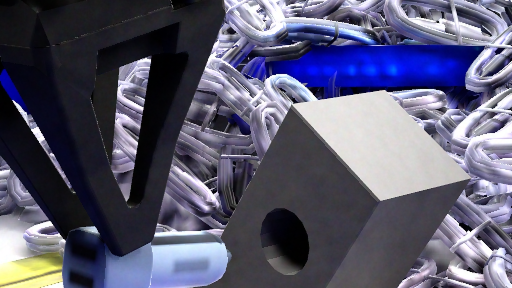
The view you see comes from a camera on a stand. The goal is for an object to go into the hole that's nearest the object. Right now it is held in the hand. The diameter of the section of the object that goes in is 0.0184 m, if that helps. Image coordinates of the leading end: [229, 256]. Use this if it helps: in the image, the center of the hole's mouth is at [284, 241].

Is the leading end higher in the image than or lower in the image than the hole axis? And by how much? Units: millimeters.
0.0 mm
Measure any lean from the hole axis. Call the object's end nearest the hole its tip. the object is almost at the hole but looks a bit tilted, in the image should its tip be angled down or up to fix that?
its tip should be angled up.
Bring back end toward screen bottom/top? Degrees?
Toward screen bottom, 8°
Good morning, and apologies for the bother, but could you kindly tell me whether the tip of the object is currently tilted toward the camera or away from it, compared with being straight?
Away
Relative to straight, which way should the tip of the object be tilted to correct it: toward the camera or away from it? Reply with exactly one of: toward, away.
toward
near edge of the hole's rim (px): [307, 235]
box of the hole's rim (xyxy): [260, 208, 308, 275]
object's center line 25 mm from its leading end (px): [173, 260]
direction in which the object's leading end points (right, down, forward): [0.72, 0.01, 0.70]
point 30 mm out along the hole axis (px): [221, 258]
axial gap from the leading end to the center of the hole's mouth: 26.0 mm
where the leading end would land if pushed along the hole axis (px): [283, 241]
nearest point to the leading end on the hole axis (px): [230, 255]
